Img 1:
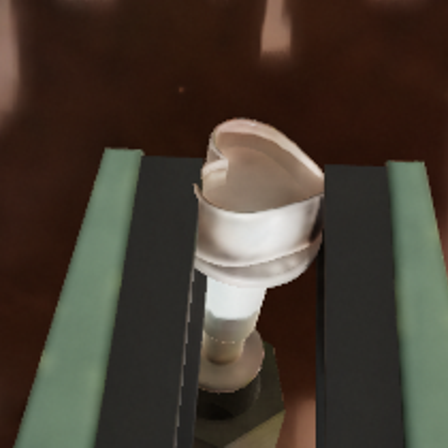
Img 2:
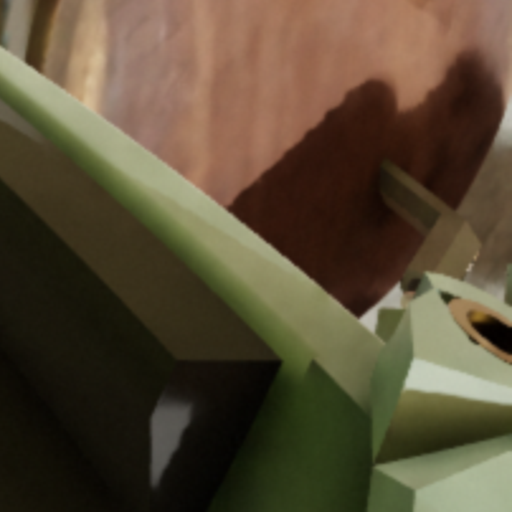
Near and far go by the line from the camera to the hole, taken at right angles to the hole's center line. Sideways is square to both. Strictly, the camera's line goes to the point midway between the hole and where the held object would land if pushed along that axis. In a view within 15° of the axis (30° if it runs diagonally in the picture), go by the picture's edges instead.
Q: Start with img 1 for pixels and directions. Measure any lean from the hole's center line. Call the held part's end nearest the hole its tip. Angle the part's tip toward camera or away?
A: toward

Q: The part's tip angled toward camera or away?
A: away

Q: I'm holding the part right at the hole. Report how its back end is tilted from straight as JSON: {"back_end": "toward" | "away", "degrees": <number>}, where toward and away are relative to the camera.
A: {"back_end": "toward", "degrees": 7}
